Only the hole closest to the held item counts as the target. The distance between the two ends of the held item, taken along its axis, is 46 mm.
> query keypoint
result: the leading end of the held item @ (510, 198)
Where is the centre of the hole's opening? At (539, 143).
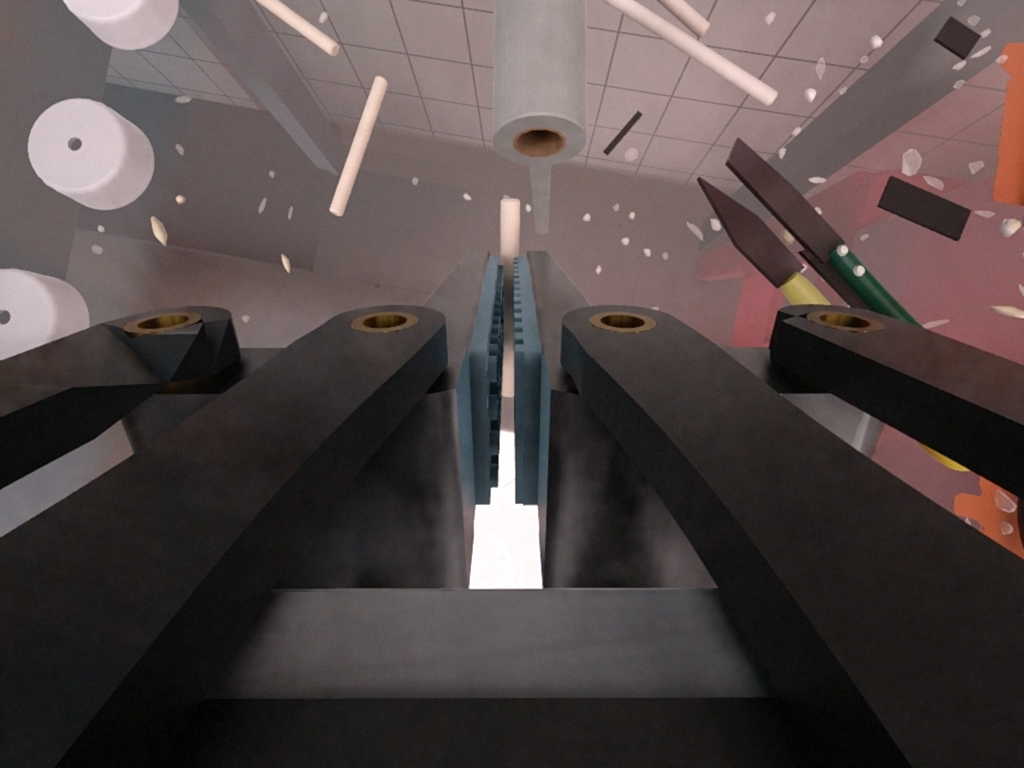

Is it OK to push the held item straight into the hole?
Not yet. Swing the held item's tail end 27° towards the camera, pivoting on its leading end. Move the held item 6.1 mm right. Then slide it straight in.
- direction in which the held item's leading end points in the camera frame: [0.01, -0.92, -0.40]
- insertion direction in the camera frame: [0.01, -1.00, 0.05]
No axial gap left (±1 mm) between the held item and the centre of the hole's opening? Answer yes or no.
no
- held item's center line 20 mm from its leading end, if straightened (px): (509, 291)
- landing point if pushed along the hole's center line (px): (510, 148)
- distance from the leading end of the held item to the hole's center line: 6.4 mm
